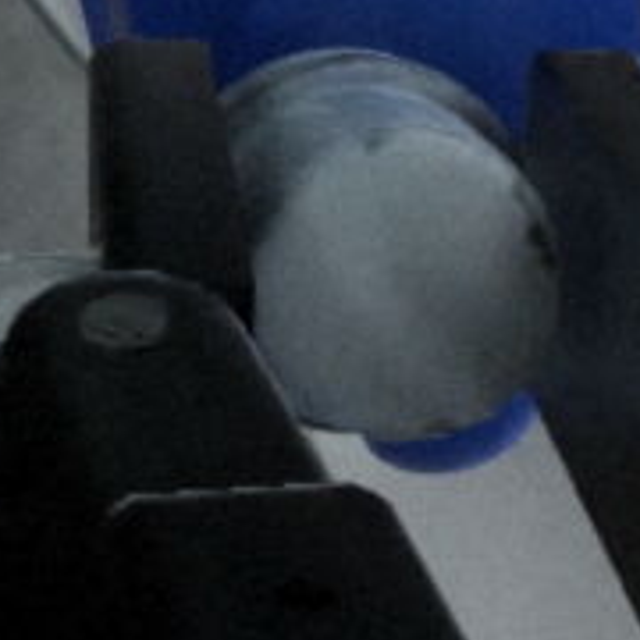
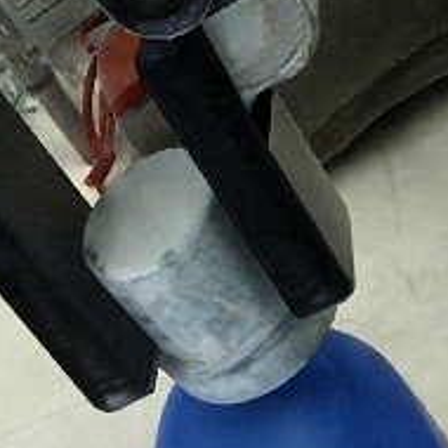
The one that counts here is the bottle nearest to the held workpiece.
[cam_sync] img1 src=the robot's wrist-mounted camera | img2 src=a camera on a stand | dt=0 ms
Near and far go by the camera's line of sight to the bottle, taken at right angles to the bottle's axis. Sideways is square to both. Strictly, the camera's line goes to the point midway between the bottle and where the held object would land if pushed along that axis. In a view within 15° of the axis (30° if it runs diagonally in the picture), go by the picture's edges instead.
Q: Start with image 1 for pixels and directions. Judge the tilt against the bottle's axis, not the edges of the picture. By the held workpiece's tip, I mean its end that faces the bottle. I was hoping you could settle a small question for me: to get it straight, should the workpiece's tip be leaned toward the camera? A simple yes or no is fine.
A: Yes

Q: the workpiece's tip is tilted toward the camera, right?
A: no

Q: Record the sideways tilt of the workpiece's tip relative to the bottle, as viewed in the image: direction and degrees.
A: Left, 7.0°

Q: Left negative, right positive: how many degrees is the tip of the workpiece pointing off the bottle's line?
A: -7.0°

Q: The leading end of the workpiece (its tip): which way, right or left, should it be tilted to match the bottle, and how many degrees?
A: Right, 7.0°

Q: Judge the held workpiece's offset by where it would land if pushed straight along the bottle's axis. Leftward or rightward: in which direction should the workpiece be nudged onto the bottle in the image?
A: Rightward

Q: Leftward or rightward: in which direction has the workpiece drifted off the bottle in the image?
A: Leftward

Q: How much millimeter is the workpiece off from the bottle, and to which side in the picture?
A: 8 mm to the left
